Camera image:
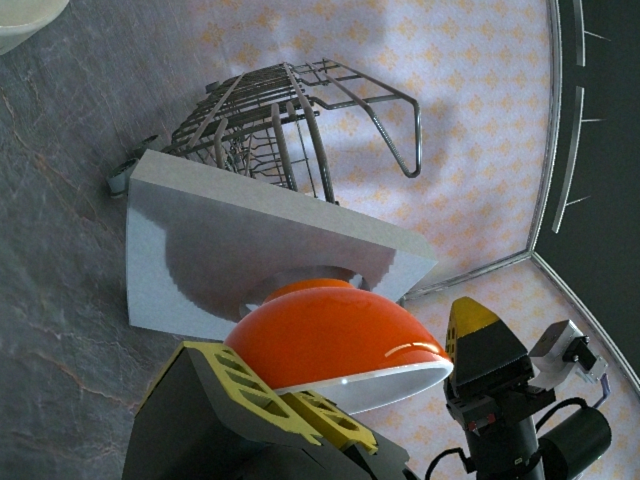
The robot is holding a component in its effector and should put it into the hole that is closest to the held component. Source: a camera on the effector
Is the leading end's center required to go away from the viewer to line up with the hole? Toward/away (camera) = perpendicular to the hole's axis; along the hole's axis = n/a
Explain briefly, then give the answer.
Leading end at [310, 305], hole at [306, 307]
Gap along the axis ≈ 12.9 mm
Pushed straight in, it lands at [306, 286]
Its miss has a component of 21.4 px toward the viewer
Scale that way ≈ 0.88 px/mm
Offset = 21.4 / 0.88 = 24.3 mm
=> yes

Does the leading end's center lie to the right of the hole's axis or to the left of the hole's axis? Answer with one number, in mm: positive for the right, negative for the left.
2.8

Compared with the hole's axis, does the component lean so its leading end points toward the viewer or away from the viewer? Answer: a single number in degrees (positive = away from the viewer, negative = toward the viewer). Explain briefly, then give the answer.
Leading end at [310, 305]
50 mm back along its center line: [327, 394]
If it were straight, that would be at [328, 392]
The difference has a component of 1.3 px away from the viewer
At about 0.46 px/mm, that's 1.3 / 0.46 = 2.8 mm
Its rear end leans asin(2.8 / 50) = 3° that way, so its leading end points toward the viewer
=> -3

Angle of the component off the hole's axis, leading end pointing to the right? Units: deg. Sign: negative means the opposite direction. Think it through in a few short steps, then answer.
Leading end at [310, 305]
50 mm back along its center line: [327, 394]
If it were straight, that would be at [328, 392]
The difference has a component of 1.7 px to the left
At about 2.14 px/mm, that's 1.7 / 2.14 = 0.8 mm
Its rear end leans asin(0.8 / 50) = 1° that way, so its leading end points to the right
=> 1

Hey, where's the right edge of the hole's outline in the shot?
[370, 294]

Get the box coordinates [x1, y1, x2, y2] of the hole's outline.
[239, 265, 369, 337]

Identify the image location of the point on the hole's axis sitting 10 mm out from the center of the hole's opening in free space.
[308, 321]

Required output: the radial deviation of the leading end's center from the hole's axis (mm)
24.4 mm
